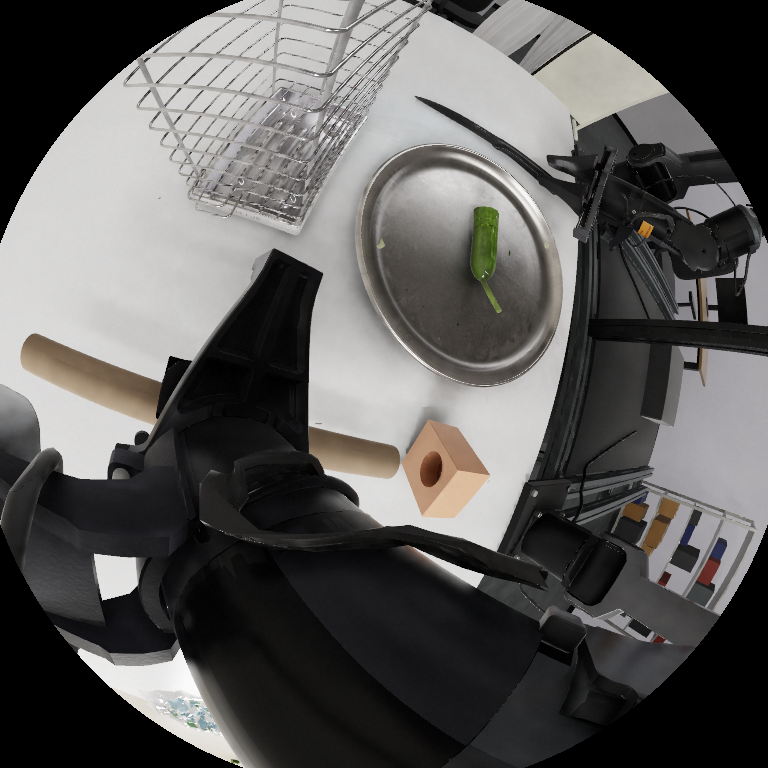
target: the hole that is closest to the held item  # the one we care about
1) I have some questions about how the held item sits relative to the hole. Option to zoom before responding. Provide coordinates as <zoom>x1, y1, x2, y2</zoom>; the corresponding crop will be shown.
<zoom>300, 340, 490, 530</zoom>
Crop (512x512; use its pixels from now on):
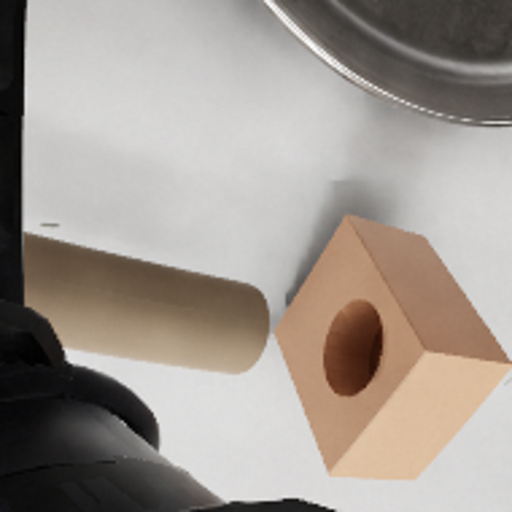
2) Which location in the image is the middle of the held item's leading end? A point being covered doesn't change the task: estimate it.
(247, 330)
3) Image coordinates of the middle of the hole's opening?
(351, 348)
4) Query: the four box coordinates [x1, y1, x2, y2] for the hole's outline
[323, 299, 383, 397]
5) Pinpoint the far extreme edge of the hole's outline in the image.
(324, 343)
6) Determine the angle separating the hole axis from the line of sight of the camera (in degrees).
54.8
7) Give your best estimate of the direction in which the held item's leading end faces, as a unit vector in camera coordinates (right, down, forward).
[0.84, 0.28, 0.47]
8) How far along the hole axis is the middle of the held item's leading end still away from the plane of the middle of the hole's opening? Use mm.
33.3 mm
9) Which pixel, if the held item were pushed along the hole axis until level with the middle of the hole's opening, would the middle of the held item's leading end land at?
(344, 348)
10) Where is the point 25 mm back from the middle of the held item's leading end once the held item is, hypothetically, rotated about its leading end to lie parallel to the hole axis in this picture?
(164, 313)
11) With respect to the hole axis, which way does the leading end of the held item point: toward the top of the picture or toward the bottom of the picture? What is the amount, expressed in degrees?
1.4° up
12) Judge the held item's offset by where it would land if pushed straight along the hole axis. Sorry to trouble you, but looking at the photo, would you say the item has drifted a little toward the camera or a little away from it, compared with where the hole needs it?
away
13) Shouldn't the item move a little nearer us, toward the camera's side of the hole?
Yes
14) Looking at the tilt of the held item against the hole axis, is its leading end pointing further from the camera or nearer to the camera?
further
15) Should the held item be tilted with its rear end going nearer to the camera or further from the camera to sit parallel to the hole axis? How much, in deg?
5.9° further
